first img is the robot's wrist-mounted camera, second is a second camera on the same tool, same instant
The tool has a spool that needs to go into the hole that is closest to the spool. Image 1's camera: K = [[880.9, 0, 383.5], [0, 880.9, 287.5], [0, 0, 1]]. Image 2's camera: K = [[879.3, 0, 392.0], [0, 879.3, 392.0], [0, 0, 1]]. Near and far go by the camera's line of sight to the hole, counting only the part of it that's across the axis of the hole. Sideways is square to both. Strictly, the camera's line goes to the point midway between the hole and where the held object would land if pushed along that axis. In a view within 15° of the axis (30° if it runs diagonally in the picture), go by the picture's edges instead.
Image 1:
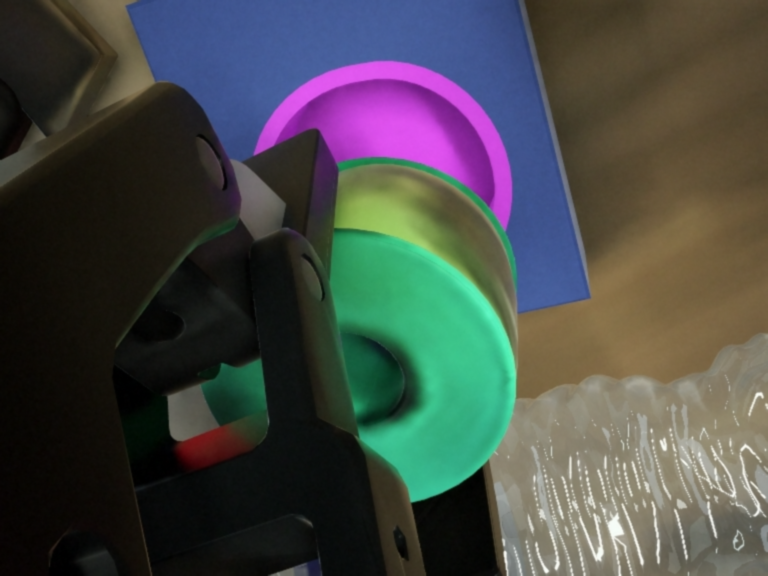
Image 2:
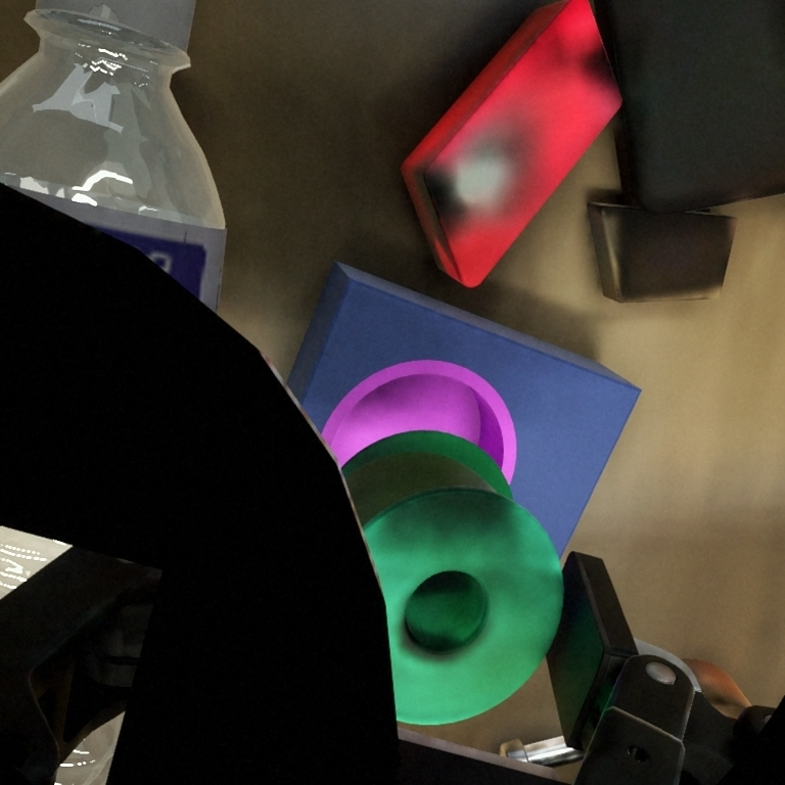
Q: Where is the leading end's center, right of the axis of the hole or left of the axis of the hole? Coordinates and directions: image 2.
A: Left

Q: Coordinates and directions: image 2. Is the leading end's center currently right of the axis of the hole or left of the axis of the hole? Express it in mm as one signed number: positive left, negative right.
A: 8.5

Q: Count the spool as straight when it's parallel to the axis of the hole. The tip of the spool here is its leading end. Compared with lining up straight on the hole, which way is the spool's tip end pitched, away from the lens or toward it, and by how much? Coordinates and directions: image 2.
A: Away from the lens, 2°
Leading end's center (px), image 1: (382, 280)
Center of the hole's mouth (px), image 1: (378, 192)
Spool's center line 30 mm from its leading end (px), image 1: (351, 362)
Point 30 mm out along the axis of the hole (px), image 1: (352, 238)
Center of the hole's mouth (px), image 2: (416, 463)
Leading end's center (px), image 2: (414, 531)
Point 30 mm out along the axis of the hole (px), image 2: (444, 510)
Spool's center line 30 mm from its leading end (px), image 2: (443, 593)
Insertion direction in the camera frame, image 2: [-0.20, -0.29, 0.94]
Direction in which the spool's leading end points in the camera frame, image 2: [-0.16, -0.27, 0.95]
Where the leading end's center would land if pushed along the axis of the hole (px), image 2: (385, 472)
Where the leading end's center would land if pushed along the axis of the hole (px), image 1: (408, 217)
